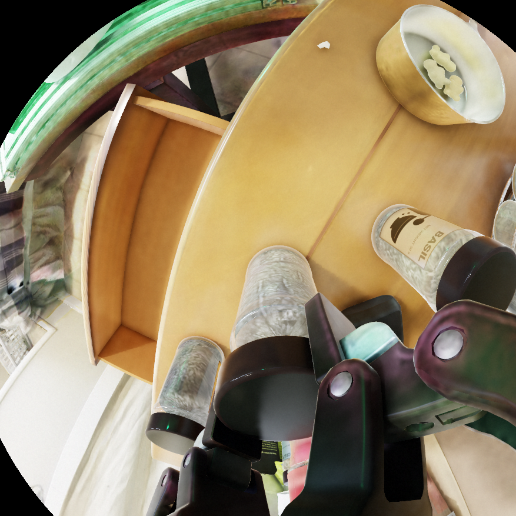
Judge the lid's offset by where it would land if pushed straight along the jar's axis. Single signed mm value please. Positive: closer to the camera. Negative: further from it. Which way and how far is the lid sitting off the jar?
2.1
